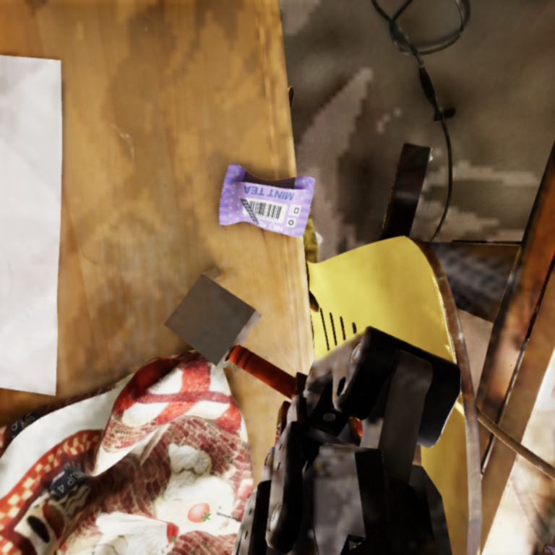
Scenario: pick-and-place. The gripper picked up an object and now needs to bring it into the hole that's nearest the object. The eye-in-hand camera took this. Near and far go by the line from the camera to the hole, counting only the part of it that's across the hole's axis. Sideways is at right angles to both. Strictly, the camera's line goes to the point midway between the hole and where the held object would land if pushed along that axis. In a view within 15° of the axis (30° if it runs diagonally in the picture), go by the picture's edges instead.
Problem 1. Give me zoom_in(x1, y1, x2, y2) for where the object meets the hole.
zoom_in(200, 300, 300, 400)
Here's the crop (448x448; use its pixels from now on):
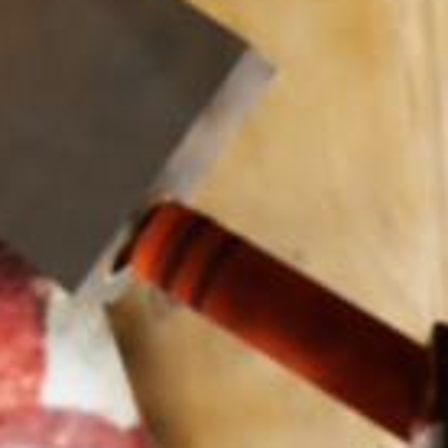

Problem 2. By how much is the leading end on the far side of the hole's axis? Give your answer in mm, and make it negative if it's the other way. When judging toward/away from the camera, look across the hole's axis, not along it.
-5.3

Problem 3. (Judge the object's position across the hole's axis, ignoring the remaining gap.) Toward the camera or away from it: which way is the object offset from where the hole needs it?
Toward

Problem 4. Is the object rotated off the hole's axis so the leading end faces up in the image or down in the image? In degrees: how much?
5 degrees down

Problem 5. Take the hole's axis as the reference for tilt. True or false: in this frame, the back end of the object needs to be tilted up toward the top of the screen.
False

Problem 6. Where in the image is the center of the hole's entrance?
(138, 238)

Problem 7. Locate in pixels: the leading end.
(151, 232)

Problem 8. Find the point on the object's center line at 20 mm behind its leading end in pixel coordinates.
(269, 305)

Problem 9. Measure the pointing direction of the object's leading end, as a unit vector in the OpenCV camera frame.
[-0.85, -0.41, 0.34]

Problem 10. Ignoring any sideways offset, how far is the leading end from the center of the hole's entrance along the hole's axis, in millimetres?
2.9 mm

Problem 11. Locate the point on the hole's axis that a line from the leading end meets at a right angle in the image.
(153, 249)

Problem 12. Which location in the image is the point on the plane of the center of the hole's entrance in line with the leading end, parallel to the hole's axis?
(135, 221)
